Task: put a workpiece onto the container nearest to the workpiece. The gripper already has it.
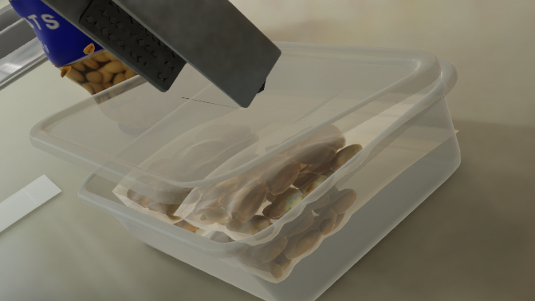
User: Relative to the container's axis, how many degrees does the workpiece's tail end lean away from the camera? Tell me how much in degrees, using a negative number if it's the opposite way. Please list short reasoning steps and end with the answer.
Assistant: Bottom at (211, 106)
10 mm back along its center line: (204, 84)
If it were straight, that would be at (200, 86)
The difference has a component of 0.0 px away from the camera
At about 0.65 px/mm, that's 0.0 / 0.65 = 0.0 mm
Its tail end leans asin(0.0 / 10) = 0° that way
=> 0

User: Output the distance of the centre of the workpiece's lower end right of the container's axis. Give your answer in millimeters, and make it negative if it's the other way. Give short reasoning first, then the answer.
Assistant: Bottom at (211, 106), container at (239, 134)
Gap along the axis ≈ 15.7 mm
Pushed straight on, it lands at (229, 137)
Its miss has a component of 10.3 px left
Scale that way ≈ 2.4 px/mm
Offset = 10.3 / 2.4 = 4.3 mm
=> -4.3

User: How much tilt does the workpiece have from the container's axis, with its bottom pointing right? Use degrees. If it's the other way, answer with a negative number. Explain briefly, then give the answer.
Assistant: Bottom at (211, 106)
10 mm back along its center line: (204, 84)
If it were straight, that would be at (200, 86)
The difference has a component of 4.7 px right
At about 2.46 px/mm, that's 4.7 / 2.46 = 1.9 mm
Its tail end leans asin(1.9 / 10) = 11° that way, so its bottom points left
=> -11

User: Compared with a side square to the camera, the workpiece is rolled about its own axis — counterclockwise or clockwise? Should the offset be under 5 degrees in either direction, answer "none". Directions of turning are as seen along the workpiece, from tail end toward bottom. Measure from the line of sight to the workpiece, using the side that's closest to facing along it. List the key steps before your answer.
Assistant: Across its bottom, its midline runs from (85, 169) to (321, 52)
Square to the camera, that would run from (74, 152) to (349, 60)
So it's rolled about 26° counterclockwise
=> counterclockwise

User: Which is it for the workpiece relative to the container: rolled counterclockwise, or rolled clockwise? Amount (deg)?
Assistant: 0 degrees
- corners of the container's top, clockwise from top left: (63, 191), (241, 60), (481, 55), (237, 264)
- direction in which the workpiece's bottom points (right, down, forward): [0.29, 0.88, 0.36]
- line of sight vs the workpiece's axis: 74 degrees
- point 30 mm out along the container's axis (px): (204, 72)
